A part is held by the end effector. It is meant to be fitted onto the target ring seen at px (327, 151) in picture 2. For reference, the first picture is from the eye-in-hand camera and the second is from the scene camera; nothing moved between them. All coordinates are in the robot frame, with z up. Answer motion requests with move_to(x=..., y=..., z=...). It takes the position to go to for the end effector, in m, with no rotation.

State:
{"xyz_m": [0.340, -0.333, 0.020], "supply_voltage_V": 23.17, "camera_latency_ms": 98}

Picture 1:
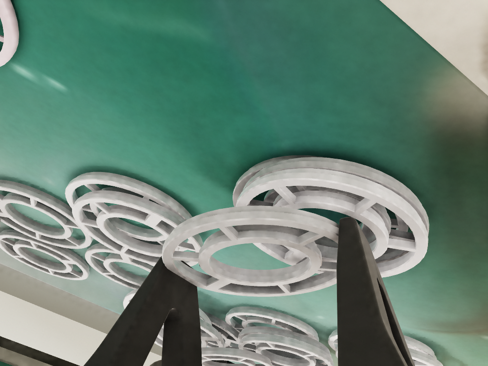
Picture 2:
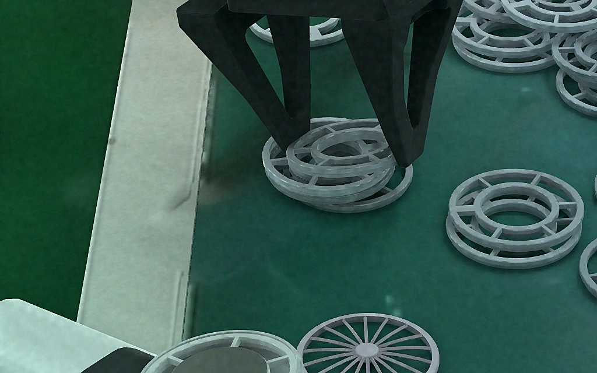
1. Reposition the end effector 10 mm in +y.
move_to(x=0.340, y=-0.323, z=0.020)
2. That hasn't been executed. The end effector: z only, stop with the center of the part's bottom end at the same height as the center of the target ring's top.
move_to(x=0.340, y=-0.333, z=0.012)
